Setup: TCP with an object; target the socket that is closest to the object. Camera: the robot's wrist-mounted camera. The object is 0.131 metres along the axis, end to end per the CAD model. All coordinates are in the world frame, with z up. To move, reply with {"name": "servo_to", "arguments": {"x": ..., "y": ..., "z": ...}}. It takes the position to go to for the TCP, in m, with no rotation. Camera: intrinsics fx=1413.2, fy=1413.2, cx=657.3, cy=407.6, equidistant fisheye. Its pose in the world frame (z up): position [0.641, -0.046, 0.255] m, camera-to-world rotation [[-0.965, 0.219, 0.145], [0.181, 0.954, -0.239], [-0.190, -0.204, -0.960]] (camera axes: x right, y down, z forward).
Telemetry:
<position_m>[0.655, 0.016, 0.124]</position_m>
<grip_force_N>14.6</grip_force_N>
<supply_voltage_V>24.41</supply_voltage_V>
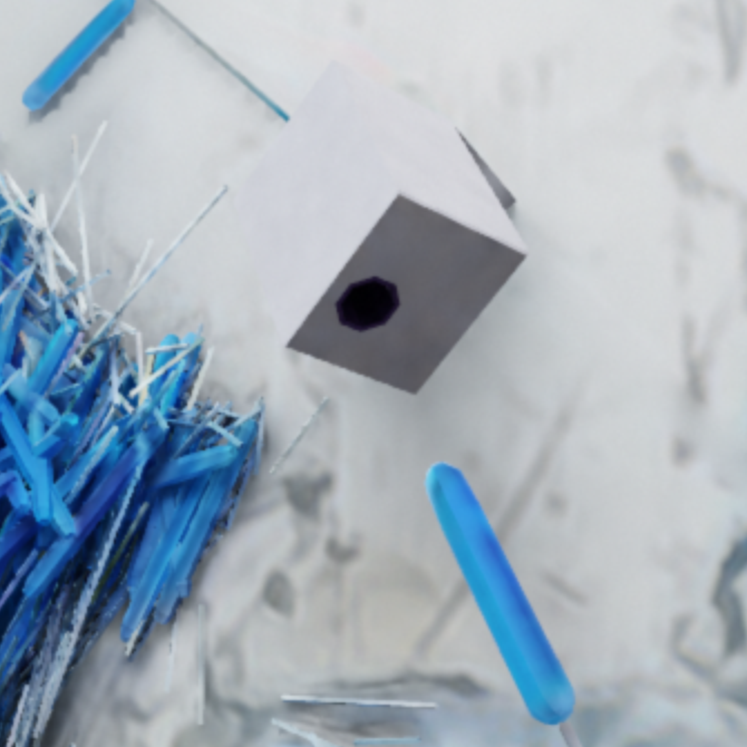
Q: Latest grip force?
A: 14.6 N
